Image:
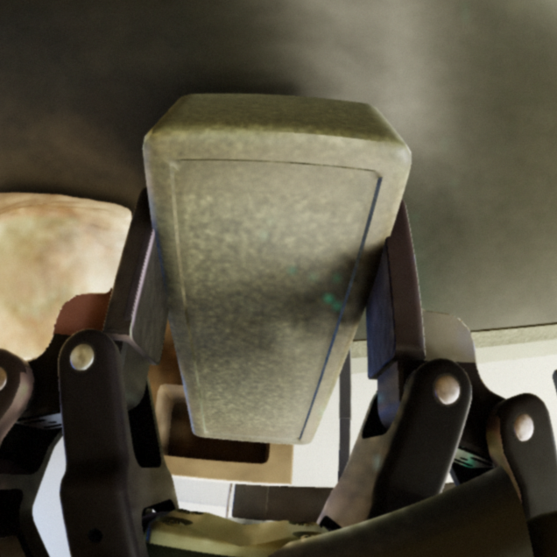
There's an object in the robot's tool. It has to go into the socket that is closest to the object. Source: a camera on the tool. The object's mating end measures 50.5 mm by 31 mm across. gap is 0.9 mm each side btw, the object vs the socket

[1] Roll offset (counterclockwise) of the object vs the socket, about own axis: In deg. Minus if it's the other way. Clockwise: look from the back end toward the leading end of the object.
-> -1

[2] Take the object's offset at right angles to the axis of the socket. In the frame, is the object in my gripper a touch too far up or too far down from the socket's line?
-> up

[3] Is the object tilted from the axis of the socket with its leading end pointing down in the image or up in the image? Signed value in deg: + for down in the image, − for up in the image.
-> 16

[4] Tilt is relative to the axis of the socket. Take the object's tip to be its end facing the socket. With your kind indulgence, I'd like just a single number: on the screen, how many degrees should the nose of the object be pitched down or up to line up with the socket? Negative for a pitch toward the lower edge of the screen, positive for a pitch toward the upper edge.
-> +16°

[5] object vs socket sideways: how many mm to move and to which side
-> 18.3 mm, left

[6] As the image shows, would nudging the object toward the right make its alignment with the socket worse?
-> Yes
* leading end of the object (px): (253, 411)
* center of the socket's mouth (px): (211, 423)
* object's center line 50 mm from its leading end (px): (260, 338)
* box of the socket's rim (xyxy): [149, 383, 272, 464]
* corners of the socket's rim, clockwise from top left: (158, 383), (272, 391), (268, 464), (149, 453)
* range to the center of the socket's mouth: 16.4 cm
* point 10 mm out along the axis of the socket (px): (209, 418)

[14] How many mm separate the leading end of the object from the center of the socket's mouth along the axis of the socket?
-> Hard to tell from nearly end-on: probably 0 to 14 mm. A side view would help.
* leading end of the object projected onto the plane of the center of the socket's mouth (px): (252, 413)
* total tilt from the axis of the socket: 16°
